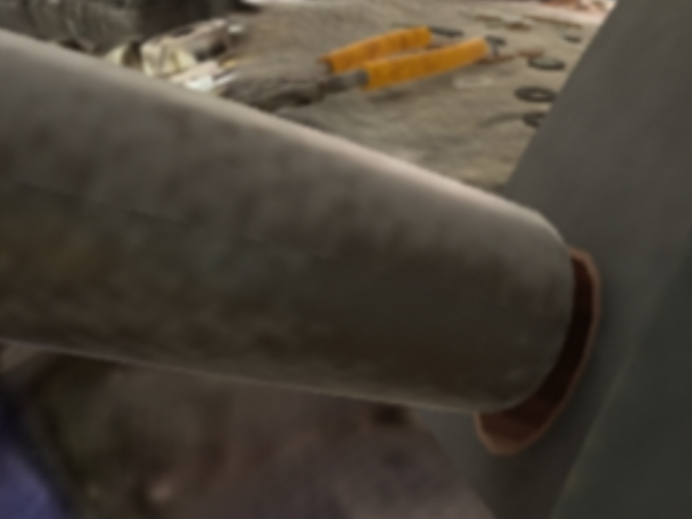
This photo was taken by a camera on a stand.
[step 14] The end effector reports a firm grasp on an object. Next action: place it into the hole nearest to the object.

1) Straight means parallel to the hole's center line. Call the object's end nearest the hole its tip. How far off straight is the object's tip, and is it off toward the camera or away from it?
9°, away from the camera

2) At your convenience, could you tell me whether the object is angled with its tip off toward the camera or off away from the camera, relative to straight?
Away

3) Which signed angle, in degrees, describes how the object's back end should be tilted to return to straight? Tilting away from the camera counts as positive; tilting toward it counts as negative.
+9°

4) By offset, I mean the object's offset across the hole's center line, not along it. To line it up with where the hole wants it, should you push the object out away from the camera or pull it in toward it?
Push out

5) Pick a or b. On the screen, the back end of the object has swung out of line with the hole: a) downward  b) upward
a

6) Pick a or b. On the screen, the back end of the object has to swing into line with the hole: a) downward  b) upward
b

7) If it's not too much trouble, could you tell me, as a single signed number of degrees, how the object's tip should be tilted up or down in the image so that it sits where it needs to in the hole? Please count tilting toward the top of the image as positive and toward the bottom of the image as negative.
-8°

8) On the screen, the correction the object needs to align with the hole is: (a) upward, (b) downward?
(b) downward

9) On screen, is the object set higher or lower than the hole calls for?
higher

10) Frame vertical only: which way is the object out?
Toward the top
